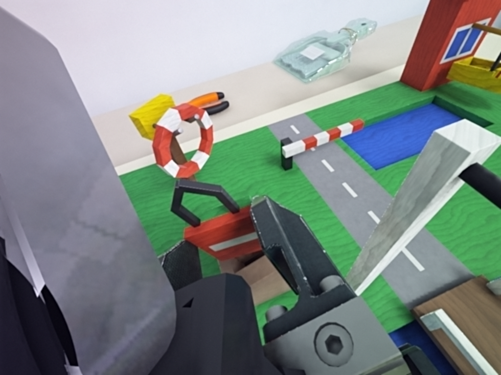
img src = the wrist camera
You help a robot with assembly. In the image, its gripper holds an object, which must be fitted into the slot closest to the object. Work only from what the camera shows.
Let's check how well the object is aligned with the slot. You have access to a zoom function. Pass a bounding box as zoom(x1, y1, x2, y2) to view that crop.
zoom(70, 110, 300, 340)
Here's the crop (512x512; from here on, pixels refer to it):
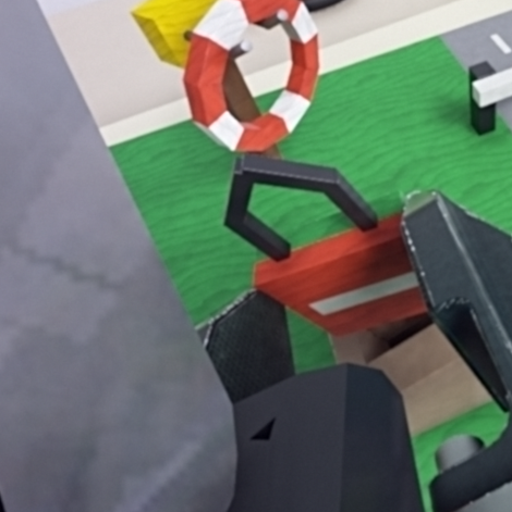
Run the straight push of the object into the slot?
Not yet. Tilt the object's rear end 5° toward the bottom of the picture, pivoting on its leading end. Turn it 14° anticlockwise, as seen from its rear end. Move the object 0.0008 m away from the viewer. Then guide it straight in.
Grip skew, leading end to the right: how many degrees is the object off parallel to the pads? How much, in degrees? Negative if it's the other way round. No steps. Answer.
0
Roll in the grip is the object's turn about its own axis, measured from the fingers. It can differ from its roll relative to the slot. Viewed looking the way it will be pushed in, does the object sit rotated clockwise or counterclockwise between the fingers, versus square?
clockwise
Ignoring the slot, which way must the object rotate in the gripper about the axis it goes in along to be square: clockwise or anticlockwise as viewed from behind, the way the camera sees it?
anticlockwise
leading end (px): (395, 299)
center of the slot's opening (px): (412, 311)
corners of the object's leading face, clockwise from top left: (335, 298), (455, 260), (463, 300), (336, 338)
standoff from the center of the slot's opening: 0.0126 m
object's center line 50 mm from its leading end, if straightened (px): (281, 229)
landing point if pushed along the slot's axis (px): (415, 311)
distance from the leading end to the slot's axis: 0.0008 m
